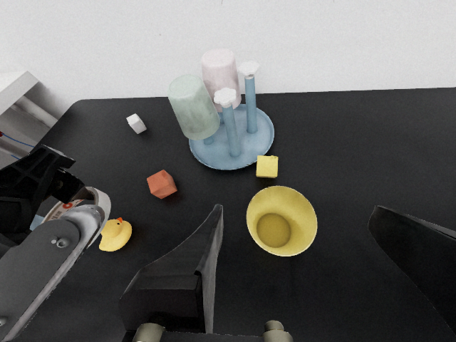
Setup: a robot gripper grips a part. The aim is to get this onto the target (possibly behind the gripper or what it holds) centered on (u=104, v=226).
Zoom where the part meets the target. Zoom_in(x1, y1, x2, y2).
zoom_in(10, 160, 130, 280)
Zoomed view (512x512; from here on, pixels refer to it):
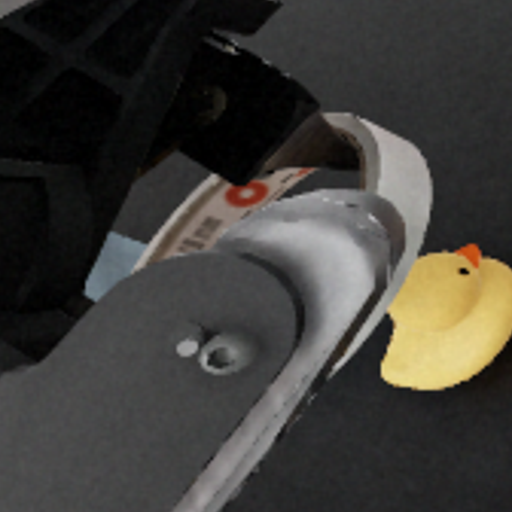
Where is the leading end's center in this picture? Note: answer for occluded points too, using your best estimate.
(305, 267)
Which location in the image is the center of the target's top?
(405, 285)
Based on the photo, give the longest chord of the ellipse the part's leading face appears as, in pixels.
358
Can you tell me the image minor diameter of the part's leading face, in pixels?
174
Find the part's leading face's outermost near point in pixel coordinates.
(405, 288)
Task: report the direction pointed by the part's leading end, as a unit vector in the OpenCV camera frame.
[0.27, 0.53, 0.81]
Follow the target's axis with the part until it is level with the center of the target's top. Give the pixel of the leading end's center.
(408, 289)
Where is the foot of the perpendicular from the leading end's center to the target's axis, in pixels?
(302, 262)
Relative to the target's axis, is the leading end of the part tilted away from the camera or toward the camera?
toward
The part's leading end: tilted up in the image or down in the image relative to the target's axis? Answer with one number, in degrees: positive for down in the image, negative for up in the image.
2.2
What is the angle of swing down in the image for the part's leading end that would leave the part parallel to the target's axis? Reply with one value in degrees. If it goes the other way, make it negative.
-2.2
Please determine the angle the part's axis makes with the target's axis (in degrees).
8.2
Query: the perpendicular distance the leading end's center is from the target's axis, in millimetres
2
